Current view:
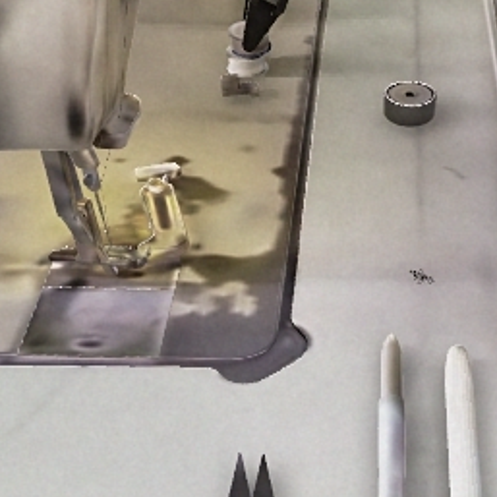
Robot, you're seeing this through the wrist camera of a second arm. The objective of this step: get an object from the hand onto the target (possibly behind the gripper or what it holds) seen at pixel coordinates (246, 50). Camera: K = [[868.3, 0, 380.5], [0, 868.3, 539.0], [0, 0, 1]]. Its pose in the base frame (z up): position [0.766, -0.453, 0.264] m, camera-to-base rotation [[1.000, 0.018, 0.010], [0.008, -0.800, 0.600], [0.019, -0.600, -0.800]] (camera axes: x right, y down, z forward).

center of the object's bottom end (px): (251, 47)
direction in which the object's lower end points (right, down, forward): [0.01, 0.58, 0.82]
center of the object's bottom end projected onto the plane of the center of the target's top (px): (251, 51)
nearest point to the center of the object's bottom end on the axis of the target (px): (245, 47)
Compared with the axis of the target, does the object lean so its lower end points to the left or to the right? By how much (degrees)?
1.8° right
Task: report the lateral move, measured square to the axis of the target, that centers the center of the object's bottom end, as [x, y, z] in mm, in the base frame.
[-3.4, 0.6, 0.0]
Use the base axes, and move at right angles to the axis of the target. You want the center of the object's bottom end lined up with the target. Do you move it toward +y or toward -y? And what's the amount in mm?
Can't tell exactly from this view: probably between 2.0 mm -y and 9.0 mm +y. I'd look again from closer, or from another side.
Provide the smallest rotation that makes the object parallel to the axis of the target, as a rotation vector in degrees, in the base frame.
[-2, 2, 0]
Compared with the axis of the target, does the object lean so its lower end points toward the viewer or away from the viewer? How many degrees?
1.3° away
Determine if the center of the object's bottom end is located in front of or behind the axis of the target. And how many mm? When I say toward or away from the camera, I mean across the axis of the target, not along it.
Hard to tell from this view: somewhere between 4.0 mm in front and 7.0 mm behind. I'd look again from closer, or from another side.
